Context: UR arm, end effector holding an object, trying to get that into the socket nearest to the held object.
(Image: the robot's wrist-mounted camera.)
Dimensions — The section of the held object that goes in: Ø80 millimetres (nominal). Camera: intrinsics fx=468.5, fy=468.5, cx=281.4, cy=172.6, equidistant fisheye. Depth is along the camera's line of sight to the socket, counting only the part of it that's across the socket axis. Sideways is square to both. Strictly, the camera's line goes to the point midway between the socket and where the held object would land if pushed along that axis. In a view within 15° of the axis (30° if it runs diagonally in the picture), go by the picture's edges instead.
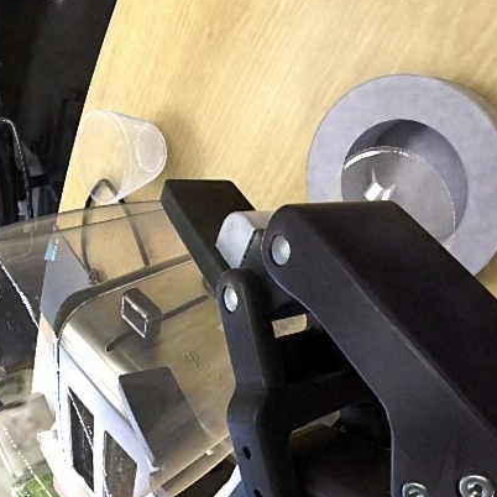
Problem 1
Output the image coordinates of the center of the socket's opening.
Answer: (401, 188)
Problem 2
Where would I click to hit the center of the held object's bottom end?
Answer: (386, 218)
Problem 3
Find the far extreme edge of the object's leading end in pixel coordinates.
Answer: (333, 244)
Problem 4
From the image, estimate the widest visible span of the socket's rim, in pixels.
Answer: 137
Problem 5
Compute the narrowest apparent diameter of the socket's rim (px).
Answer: 125
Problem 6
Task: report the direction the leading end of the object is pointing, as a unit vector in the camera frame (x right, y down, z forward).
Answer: [0.59, -0.13, 0.79]
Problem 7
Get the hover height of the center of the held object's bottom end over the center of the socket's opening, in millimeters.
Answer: 23.5
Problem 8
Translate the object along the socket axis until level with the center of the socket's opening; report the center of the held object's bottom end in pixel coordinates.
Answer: (401, 209)
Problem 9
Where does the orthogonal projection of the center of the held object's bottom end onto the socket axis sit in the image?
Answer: (386, 195)
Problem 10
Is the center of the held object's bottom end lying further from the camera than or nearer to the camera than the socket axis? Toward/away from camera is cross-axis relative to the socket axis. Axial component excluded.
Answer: further
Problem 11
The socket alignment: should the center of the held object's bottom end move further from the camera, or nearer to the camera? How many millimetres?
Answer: 6.0 mm nearer
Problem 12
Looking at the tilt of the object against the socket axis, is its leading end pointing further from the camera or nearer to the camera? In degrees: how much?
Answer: 0.9° nearer
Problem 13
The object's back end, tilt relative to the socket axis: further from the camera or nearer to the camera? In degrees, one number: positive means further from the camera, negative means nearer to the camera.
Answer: +0.9
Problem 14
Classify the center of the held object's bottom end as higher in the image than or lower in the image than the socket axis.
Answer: lower
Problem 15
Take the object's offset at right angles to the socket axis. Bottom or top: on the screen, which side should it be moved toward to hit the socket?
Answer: top
